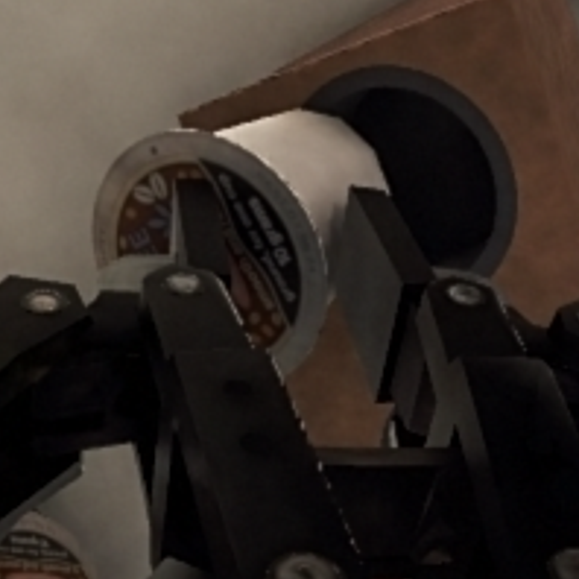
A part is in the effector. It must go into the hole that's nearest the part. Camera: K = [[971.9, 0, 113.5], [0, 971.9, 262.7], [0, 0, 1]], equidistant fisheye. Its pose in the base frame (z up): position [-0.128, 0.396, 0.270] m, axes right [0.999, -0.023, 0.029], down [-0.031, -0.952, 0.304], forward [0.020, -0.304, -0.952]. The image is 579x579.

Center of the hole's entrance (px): (393, 192)
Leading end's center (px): (312, 191)
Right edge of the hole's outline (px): (495, 218)
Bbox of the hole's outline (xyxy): [298, 86, 496, 292]
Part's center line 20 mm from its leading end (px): (268, 220)
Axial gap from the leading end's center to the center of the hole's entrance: 2.5 mm
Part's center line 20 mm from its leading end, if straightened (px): (269, 219)
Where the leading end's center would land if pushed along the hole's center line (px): (317, 188)
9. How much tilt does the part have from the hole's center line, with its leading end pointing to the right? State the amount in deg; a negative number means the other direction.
+1
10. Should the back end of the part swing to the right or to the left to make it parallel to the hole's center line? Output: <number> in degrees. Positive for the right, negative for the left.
+1
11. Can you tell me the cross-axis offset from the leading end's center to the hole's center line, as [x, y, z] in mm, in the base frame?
[14.0, 1.5, 11.3]
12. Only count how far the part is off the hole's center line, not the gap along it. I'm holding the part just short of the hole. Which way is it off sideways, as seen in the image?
Left.
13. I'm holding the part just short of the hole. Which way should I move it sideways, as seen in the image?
Right.
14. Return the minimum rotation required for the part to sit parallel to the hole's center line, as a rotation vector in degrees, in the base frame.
[0, 1, 0]
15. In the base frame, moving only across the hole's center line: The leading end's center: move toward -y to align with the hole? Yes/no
No
